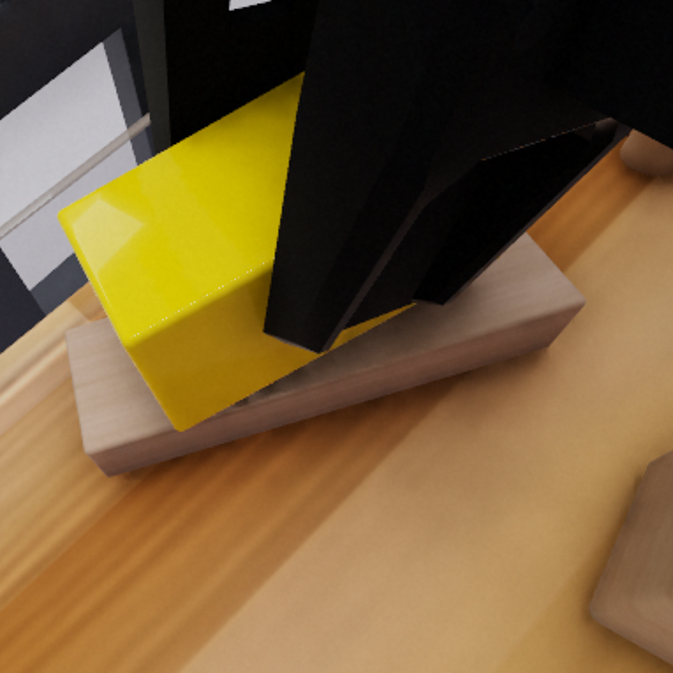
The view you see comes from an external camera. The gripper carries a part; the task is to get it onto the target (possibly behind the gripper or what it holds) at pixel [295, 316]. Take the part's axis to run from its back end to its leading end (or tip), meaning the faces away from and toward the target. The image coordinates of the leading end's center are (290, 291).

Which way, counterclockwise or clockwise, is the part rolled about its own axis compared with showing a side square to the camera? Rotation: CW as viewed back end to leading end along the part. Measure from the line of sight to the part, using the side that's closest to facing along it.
Counterclockwise

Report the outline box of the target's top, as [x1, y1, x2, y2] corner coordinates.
[60, 188, 594, 456]

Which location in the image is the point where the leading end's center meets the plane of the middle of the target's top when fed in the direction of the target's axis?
(290, 301)

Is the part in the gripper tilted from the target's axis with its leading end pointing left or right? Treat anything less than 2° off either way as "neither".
Right

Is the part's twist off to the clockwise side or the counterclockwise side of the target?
counterclockwise

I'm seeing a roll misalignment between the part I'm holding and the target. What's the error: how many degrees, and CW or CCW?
11° CCW

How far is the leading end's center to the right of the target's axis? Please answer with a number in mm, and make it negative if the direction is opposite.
-1.2

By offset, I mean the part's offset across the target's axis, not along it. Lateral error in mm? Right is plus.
-1.2 mm

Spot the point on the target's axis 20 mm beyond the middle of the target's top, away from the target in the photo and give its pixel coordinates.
(300, 243)

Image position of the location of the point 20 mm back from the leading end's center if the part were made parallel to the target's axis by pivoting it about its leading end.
(293, 212)

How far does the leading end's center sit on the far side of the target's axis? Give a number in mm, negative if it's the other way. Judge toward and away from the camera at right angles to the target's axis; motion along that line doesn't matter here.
3.6

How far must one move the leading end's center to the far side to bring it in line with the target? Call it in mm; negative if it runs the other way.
-3.6

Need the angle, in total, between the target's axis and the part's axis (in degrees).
4°
